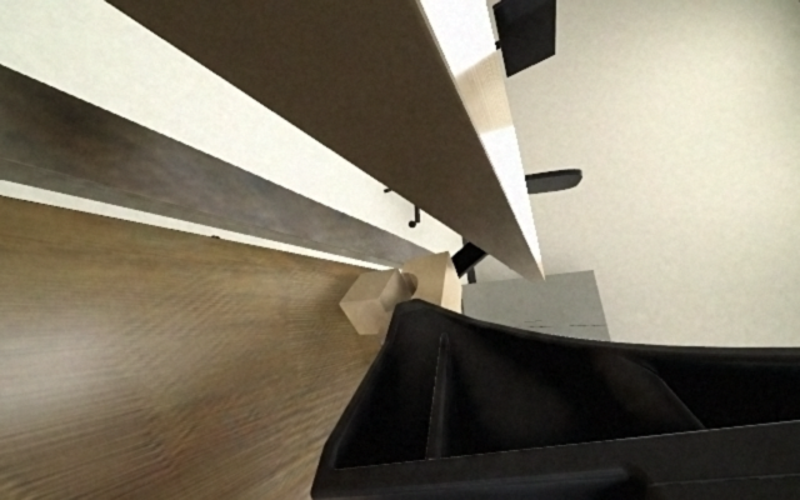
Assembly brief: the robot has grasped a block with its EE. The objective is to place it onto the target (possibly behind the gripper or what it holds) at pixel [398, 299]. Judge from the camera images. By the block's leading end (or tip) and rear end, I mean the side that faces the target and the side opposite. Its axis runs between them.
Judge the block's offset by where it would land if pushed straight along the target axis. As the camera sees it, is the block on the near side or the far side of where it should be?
the near side
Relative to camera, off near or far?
Near
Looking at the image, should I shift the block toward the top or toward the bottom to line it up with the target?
Shift it toward the top of the image.
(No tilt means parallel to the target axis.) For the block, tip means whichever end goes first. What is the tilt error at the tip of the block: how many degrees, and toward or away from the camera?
5° toward the camera
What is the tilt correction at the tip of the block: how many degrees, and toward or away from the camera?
5° away from the camera
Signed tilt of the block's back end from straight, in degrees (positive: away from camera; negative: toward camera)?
+5°
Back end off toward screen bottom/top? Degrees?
Toward screen top, 3°
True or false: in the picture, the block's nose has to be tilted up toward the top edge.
True
